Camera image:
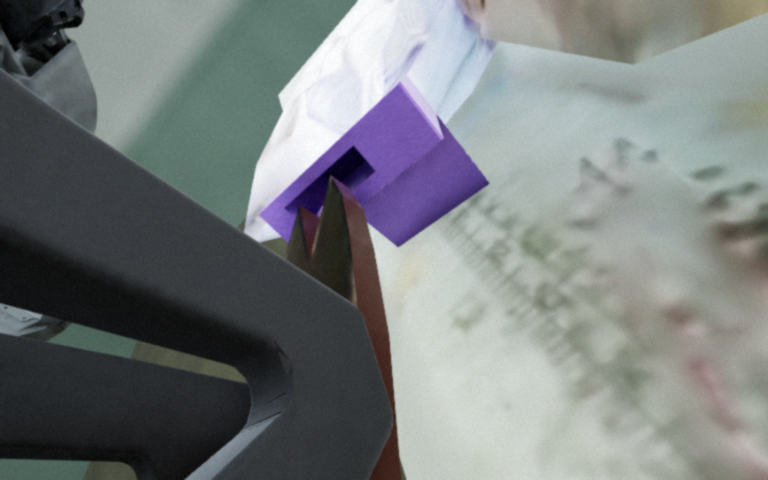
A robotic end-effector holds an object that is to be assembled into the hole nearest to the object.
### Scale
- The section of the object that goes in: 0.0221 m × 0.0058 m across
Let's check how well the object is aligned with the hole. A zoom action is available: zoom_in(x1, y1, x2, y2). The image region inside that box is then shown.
zoom_in(230, 80, 440, 290)
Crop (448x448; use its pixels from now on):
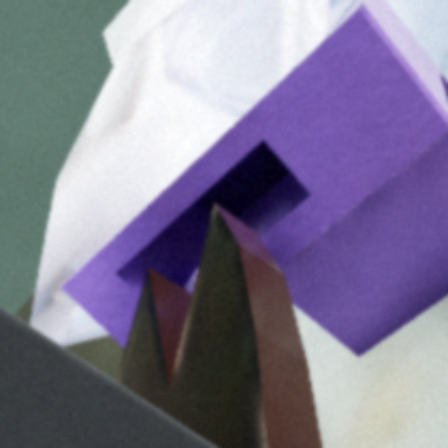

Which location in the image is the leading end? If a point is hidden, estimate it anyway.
[202, 248]

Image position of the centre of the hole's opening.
[209, 235]

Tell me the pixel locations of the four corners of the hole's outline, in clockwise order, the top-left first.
[115, 273], [263, 139], [311, 194], [162, 319]

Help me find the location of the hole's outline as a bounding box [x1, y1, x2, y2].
[115, 139, 311, 319]

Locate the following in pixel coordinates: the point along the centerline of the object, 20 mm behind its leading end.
[197, 392]

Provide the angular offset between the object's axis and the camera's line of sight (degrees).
39°

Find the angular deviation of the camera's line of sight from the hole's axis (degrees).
24°

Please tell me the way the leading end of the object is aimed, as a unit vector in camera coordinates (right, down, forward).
[-0.10, -0.73, 0.68]

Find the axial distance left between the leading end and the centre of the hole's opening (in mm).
3.5 mm

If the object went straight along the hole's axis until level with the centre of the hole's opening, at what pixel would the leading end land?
[210, 237]

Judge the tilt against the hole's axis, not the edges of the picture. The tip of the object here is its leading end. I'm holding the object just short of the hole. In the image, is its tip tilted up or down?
Up

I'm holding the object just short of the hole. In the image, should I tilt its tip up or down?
Down

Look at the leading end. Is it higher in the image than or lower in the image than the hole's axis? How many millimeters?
lower, 0.2 mm

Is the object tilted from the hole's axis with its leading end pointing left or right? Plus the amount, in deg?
left, 11°

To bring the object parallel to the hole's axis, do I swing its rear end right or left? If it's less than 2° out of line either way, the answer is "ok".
left

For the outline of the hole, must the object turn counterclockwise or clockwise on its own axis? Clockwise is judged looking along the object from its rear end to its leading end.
clockwise

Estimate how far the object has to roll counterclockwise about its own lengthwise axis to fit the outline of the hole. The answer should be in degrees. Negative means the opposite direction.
-3
